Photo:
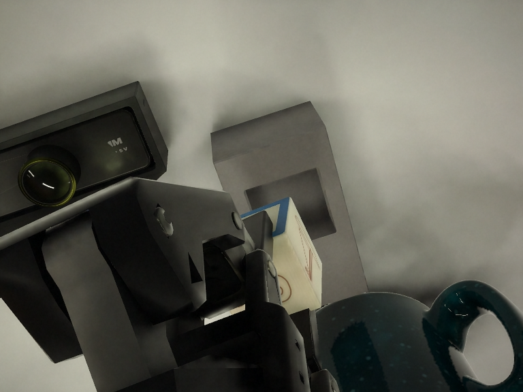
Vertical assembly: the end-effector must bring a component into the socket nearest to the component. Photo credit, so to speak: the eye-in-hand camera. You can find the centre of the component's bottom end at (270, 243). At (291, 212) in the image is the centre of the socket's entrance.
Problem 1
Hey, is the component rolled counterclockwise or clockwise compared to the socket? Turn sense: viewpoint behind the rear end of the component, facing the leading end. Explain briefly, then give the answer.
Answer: Across its leading end, its midline runs from (234, 256) to (306, 230)
Matched to the socket, that would run from (232, 251) to (308, 234)
So it's rolled about 8° counterclockwise
So: counterclockwise

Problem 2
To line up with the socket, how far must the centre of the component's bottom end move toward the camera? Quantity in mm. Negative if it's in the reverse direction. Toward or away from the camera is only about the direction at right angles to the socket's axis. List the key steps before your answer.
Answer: Leading end at (270, 243), socket at (291, 212)
Gap along the axis ≈ 26.7 mm
Pushed straight in, it lands at (262, 209)
Its miss has a component of 9.9 px toward the camera
Scale that way ≈ 2.13 px/mm
Offset = 9.9 / 2.13 = 4.6 mm
So: -4.6

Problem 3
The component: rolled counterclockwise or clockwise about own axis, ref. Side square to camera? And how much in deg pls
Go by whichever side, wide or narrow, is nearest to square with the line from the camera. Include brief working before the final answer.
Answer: Across its leading end, its midline runs from (234, 256) to (306, 230)
Square to the camera, that would run from (231, 235) to (309, 250)
So it's rolled about 34° counterclockwise
So: 34 deg counterclockwise

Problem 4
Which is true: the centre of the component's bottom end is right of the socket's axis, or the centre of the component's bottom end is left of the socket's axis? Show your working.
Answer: Leading end at (270, 243), socket at (291, 212)
Gap along the axis ≈ 26.7 mm
Pushed straight in, it lands at (262, 209)
Its miss has a component of 27.1 px left
Scale that way ≈ 2.43 px/mm
Offset = 27.1 / 2.43 = 11.2 mm
So: left

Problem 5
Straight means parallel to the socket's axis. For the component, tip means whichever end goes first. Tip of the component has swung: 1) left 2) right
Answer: 2

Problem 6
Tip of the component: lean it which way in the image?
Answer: Left

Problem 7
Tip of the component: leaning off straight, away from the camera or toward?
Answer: Away

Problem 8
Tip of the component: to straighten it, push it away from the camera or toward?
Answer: Toward
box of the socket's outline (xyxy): [242, 166, 337, 254]
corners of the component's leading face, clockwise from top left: (217, 223), (290, 195), (322, 263), (251, 287)
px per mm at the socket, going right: 2.4
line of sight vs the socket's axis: 29 deg
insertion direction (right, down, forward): [-0.11, -0.44, 0.89]
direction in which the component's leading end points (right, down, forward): [0.10, -0.39, 0.92]
